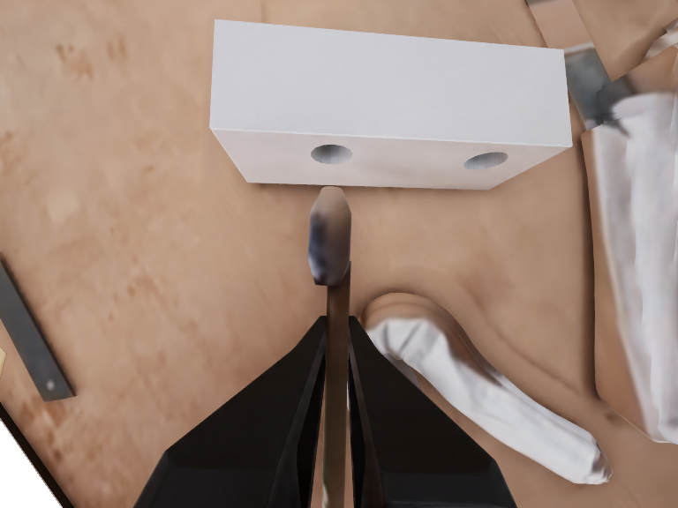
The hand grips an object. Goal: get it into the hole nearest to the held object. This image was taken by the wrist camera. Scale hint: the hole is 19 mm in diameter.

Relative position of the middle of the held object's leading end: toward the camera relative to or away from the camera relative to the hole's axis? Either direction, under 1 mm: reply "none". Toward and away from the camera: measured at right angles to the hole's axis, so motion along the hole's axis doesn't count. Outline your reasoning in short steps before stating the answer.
Leading end at (331, 189), hole at (331, 155)
Gap along the axis ≈ 17.4 mm
Pushed straight in, it lands at (331, 151)
Its miss has a component of 4.0 px toward the camera
Scale that way ≈ 1.08 px/mm
Offset = 4.0 / 1.08 = 3.7 mm
Final answer: toward
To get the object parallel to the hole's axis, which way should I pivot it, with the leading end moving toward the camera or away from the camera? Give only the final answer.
away
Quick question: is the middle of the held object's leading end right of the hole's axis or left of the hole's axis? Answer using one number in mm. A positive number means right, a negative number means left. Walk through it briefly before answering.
Leading end at (331, 189), hole at (331, 155)
Gap along the axis ≈ 17.4 mm
Pushed straight in, it lands at (331, 151)
Its miss has a component of 0.2 px right
Scale that way ≈ 2.24 px/mm
Offset = 0.2 / 2.24 = 0.1 mm
Final answer: 0.1
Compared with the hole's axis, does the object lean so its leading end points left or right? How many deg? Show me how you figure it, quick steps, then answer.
Leading end at (331, 189)
50 mm back along its center line: (328, 306)
If it were straight, that would be at (331, 306)
The difference has a component of 3.9 px left
At about 2.4 px/mm, that's 3.9 / 2.4 = 1.6 mm
Its tail end leans asin(1.6 / 50) = 2° that way, so its leading end points right
Final answer: right, 2 degrees
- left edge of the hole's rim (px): (310, 154)
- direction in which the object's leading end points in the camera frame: [0.03, -1.00, 0.07]
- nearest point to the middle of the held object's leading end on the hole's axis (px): (331, 192)
